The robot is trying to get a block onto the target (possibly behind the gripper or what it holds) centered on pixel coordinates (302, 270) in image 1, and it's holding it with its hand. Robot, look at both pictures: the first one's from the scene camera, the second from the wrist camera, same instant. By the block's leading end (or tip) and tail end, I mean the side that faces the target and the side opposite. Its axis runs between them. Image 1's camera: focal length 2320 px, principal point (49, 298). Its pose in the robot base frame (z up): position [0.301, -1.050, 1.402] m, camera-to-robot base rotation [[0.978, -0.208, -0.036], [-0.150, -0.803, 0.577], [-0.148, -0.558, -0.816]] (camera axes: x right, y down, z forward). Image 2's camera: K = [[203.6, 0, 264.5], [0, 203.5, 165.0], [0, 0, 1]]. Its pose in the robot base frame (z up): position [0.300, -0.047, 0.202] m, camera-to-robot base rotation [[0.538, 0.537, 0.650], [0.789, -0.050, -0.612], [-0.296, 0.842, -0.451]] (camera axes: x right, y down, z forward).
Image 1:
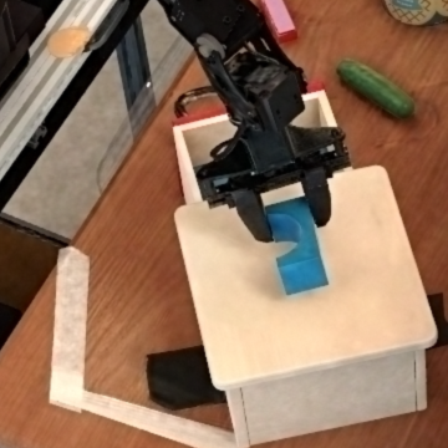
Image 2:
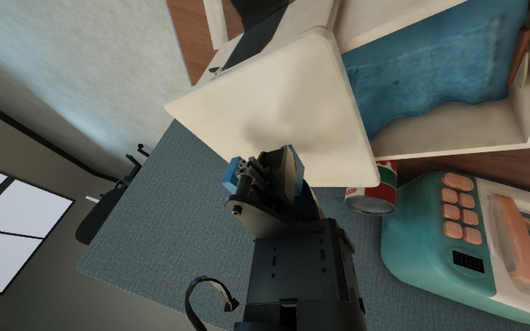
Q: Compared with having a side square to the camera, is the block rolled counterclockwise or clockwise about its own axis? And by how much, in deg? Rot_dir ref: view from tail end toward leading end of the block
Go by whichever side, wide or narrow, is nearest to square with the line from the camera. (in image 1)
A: 3° clockwise

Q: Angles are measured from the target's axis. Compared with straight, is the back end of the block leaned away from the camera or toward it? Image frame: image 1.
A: Away from the camera

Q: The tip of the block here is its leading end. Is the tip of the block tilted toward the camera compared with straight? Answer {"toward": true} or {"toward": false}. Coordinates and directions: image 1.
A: {"toward": true}

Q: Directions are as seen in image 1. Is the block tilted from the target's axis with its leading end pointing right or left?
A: Right

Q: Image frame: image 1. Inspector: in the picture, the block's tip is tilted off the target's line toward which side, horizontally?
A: Right

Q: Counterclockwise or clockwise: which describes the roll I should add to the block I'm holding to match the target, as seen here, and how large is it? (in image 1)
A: Counterclockwise, 2°.

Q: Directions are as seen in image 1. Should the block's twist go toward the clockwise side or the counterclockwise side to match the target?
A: counterclockwise

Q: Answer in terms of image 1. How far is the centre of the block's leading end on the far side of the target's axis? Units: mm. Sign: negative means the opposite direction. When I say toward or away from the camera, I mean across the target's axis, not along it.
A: -1
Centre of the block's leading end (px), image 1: (300, 259)
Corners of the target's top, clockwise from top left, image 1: (172, 206), (385, 161), (439, 338), (213, 385)
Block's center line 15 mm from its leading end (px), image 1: (296, 244)
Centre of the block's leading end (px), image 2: (266, 162)
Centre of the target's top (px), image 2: (272, 148)
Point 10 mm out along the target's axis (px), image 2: (269, 157)
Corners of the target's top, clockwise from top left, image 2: (160, 107), (324, 29), (381, 188), (256, 186)
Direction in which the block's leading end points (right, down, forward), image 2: [0.22, -0.76, 0.61]
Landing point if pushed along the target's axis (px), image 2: (271, 148)
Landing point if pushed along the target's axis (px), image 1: (302, 271)

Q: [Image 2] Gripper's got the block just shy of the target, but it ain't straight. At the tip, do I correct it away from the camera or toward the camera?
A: Toward

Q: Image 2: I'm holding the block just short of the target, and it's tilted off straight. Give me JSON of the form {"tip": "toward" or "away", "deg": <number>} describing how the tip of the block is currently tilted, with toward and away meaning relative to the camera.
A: {"tip": "away", "deg": 11}
